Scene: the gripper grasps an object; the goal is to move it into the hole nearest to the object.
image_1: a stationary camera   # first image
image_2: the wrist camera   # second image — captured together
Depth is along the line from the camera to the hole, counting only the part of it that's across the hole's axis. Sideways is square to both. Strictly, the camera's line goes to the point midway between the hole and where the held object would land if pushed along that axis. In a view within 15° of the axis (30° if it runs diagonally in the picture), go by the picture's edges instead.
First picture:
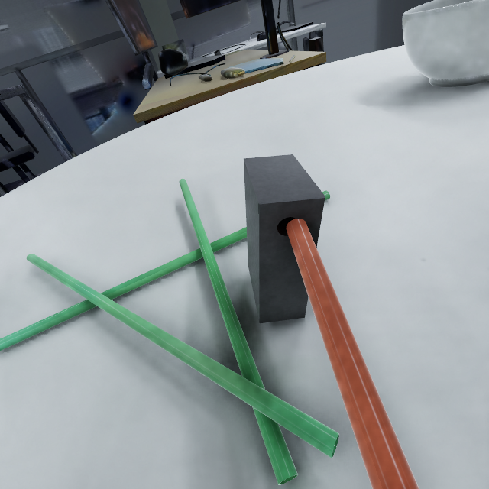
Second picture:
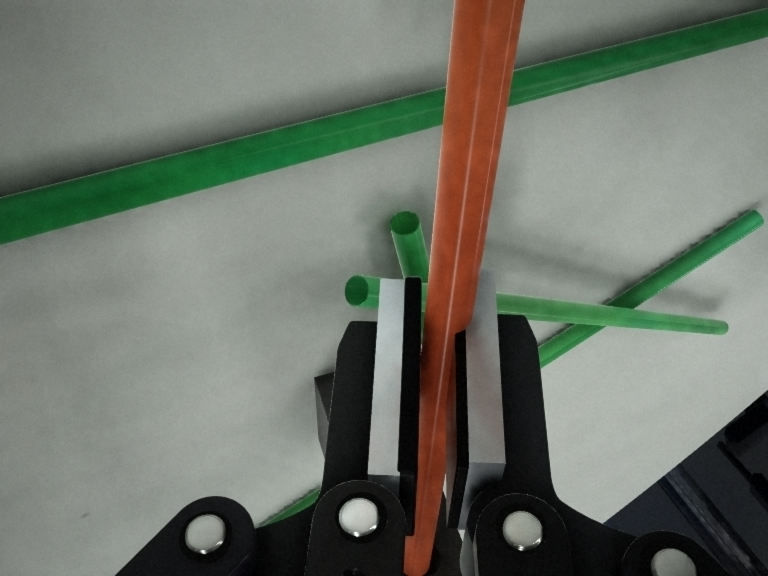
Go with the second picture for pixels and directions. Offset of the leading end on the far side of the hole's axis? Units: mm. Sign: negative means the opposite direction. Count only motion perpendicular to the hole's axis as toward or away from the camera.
-2

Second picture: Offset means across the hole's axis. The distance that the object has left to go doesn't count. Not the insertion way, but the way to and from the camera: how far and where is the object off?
2 mm too close to the camera

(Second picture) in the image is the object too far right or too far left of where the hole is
too far left

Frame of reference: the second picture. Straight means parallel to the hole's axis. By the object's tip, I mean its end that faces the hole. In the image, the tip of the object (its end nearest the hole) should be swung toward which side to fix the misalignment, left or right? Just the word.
left

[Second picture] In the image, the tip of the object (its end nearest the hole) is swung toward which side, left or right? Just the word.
right

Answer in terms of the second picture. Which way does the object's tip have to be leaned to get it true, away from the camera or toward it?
Away

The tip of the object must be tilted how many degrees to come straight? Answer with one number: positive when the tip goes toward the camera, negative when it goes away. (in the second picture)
-6°

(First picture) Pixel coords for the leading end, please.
[296, 226]

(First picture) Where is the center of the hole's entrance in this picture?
[288, 226]

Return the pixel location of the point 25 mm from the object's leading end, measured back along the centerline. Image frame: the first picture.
[316, 280]

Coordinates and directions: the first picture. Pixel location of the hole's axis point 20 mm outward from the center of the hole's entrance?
[304, 262]

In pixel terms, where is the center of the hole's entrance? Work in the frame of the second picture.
[424, 559]

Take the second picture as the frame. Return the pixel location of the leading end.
[414, 562]

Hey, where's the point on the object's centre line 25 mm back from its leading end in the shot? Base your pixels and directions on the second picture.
[420, 518]

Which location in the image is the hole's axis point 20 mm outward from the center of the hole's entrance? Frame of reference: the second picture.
[431, 533]

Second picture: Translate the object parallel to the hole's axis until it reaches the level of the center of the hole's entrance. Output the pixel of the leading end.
[414, 563]

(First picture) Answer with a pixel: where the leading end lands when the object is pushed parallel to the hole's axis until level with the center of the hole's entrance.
[295, 225]
